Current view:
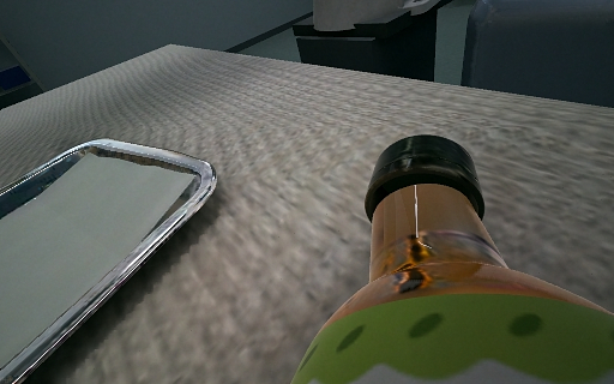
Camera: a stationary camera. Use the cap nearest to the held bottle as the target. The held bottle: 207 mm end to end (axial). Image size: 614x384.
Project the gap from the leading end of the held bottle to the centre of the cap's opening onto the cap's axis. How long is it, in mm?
3.3 mm
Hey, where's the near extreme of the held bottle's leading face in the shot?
[421, 183]
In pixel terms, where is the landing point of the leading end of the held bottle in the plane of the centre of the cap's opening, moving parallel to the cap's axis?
[421, 211]
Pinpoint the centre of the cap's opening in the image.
[420, 212]
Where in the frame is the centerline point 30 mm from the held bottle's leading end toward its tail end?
[445, 329]
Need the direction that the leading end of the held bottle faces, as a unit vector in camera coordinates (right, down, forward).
[0.13, -0.64, 0.75]
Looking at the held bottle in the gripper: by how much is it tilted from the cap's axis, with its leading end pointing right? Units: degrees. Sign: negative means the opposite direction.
-10
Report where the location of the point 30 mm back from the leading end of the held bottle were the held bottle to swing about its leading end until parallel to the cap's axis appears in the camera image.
[417, 328]
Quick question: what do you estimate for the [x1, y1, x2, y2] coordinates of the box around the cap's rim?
[369, 173, 478, 244]
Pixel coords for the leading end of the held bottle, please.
[420, 220]
